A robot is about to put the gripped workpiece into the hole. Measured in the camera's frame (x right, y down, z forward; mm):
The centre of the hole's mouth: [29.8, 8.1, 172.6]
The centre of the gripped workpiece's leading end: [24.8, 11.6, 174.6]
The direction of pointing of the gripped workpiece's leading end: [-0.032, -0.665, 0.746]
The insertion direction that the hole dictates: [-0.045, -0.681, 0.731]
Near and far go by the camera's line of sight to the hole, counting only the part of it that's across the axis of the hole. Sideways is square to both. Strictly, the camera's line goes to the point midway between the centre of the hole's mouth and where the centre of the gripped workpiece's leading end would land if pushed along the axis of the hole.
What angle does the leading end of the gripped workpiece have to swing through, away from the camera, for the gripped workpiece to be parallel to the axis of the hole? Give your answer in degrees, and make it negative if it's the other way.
-1.4
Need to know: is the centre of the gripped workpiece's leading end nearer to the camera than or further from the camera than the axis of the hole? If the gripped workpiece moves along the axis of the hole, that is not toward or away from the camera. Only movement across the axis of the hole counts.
Further
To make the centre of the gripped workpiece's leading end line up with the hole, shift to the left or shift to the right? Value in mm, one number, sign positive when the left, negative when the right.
-5.9
